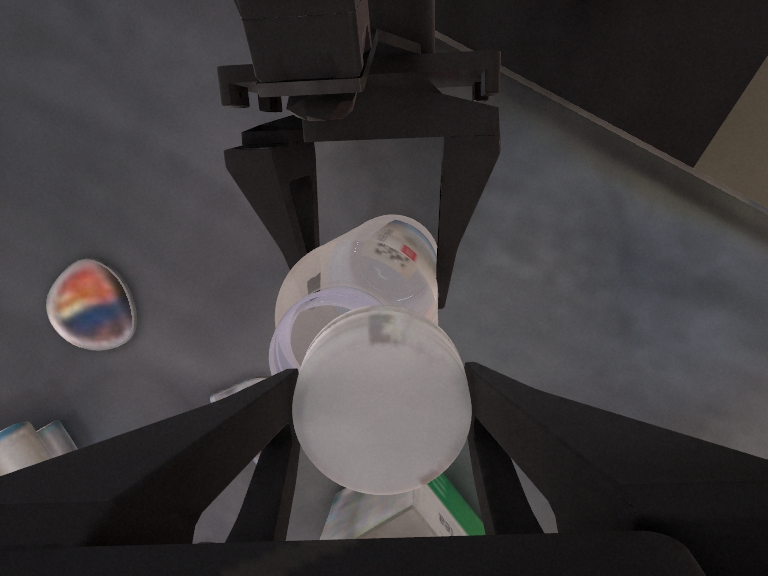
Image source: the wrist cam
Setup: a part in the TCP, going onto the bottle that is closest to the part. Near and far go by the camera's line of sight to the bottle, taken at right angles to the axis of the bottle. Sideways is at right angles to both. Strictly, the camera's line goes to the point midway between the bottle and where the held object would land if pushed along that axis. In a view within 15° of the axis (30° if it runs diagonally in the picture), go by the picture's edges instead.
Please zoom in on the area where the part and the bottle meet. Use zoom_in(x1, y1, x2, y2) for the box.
zoom_in(200, 170, 600, 570)
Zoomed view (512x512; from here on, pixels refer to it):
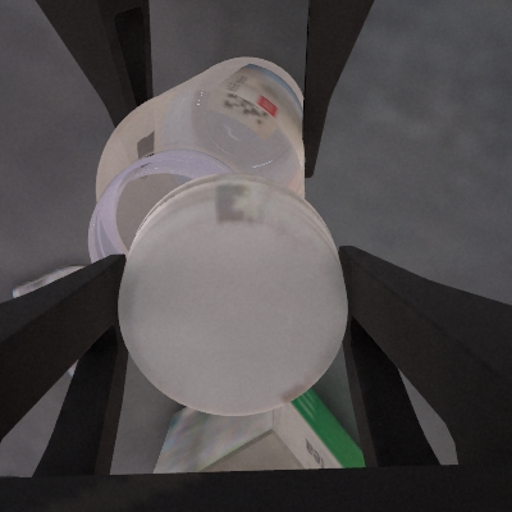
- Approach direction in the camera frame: [0.11, -0.20, 0.97]
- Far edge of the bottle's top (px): (137, 315)
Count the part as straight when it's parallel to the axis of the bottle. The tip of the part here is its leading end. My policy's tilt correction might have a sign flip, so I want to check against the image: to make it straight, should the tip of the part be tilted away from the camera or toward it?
The tip should be tilted toward the camera.
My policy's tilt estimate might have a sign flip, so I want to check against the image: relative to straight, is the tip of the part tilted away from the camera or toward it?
The tip is tilted away from the camera.
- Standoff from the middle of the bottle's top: 6 mm
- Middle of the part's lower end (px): (233, 272)
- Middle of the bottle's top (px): (166, 247)
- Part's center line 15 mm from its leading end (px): (232, 304)
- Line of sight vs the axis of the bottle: 24°
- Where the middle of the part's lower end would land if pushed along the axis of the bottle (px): (236, 261)
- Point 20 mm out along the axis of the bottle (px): (143, 285)
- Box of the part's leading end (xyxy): [129, 171, 337, 366]
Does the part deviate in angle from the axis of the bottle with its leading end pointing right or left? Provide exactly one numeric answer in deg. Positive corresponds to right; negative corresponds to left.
-5
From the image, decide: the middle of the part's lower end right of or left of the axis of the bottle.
Right
